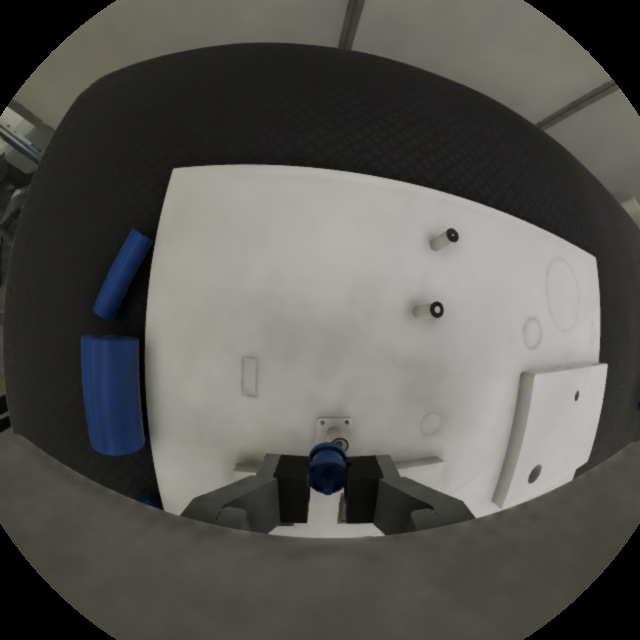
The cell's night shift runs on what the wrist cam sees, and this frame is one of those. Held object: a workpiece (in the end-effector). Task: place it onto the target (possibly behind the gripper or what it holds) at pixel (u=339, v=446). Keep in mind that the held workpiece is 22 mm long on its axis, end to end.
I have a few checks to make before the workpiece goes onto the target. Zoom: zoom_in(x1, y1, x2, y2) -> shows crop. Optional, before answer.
zoom_in(240, 390, 360, 510)
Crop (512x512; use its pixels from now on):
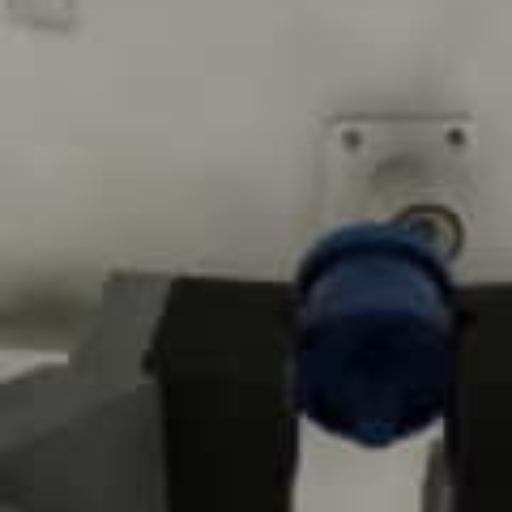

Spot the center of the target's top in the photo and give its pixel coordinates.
(425, 241)

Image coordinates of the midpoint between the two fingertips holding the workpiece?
(374, 346)

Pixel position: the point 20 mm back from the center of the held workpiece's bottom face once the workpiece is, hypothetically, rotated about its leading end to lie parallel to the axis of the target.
(413, 411)

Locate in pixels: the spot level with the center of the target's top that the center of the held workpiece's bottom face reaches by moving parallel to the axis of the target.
(350, 213)

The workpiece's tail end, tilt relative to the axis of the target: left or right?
left

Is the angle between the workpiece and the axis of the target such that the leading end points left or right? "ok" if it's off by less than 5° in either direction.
right

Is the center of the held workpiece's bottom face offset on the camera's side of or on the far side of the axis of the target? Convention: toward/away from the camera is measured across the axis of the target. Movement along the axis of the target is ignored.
camera's side

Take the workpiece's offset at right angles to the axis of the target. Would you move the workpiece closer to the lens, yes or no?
No
